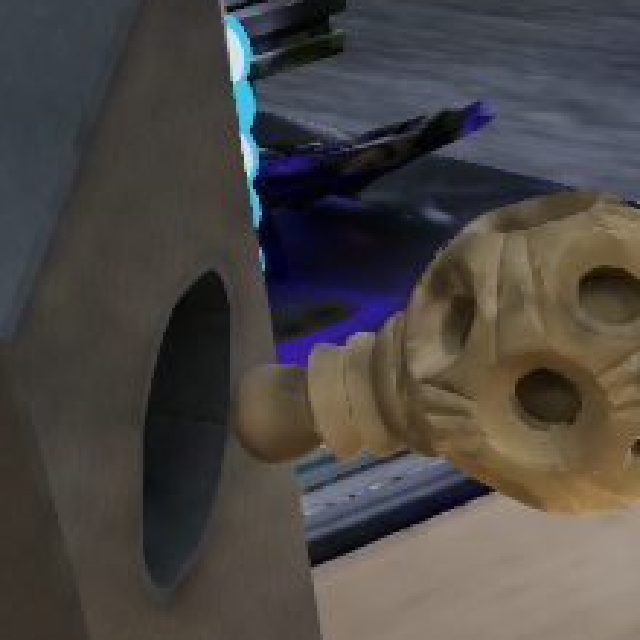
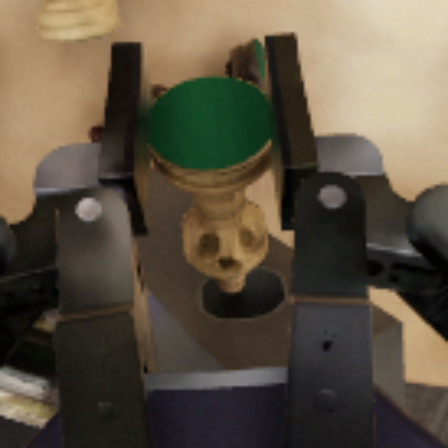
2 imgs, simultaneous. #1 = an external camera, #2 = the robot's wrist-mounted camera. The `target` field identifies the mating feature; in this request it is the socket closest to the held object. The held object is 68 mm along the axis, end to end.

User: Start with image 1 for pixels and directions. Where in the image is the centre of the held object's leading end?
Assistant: (235, 422)
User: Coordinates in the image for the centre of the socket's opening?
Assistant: (188, 427)
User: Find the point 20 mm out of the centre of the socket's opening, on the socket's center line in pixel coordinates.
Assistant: (465, 464)
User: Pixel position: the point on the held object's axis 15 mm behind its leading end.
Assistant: (429, 381)
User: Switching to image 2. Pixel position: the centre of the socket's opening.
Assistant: (242, 293)
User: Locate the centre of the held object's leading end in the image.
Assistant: (231, 285)
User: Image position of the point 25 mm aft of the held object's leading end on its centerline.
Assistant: (224, 235)
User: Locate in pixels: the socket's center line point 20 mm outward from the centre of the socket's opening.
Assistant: (233, 235)
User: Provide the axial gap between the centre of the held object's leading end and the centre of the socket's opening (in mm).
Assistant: 2.8
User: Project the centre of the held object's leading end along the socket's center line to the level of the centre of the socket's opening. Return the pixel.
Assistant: (233, 293)
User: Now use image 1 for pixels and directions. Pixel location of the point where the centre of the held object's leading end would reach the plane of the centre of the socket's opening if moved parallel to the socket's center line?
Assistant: (197, 417)
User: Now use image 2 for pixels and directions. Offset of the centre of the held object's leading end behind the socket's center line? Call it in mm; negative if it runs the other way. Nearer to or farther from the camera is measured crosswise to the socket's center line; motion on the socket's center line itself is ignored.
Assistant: 0.4
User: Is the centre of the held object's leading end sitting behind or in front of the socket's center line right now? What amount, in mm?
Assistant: 0.4 mm behind
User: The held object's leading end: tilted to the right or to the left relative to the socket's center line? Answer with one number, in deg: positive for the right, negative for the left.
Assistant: 0
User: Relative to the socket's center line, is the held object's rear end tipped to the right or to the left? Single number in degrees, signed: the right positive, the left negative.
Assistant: 0
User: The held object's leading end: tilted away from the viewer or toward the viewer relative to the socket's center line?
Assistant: away
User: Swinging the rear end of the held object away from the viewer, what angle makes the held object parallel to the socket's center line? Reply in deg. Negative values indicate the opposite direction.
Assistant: 21
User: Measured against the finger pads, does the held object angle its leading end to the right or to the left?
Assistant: right
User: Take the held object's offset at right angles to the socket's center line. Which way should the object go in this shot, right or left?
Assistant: It should go right.
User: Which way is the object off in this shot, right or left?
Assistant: It's off to the left.
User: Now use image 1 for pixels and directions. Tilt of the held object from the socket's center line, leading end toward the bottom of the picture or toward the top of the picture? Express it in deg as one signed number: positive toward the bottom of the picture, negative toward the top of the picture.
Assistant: 19
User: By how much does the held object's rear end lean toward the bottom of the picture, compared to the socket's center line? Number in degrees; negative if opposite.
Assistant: -19
